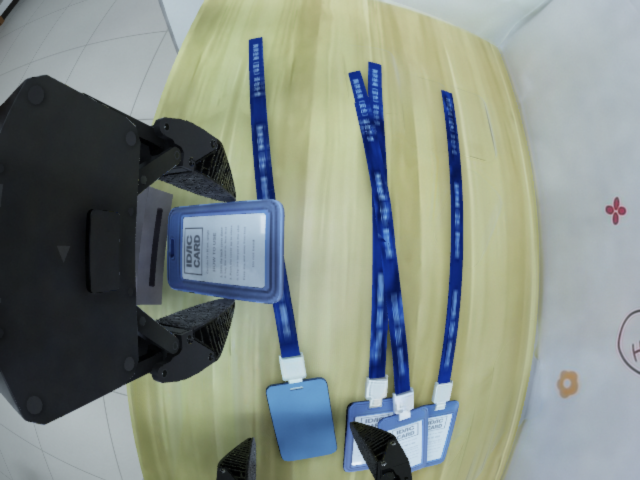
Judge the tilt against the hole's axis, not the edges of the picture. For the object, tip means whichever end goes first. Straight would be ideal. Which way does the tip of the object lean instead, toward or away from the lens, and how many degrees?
Toward the lens, 4°

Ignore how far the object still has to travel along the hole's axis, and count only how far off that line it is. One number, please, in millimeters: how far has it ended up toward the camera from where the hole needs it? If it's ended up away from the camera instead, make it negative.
-4.2 mm

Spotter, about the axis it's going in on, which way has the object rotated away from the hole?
Counterclockwise

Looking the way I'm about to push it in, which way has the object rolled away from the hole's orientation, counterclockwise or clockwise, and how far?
Counterclockwise, 7°.

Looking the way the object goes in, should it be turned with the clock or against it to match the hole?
With it
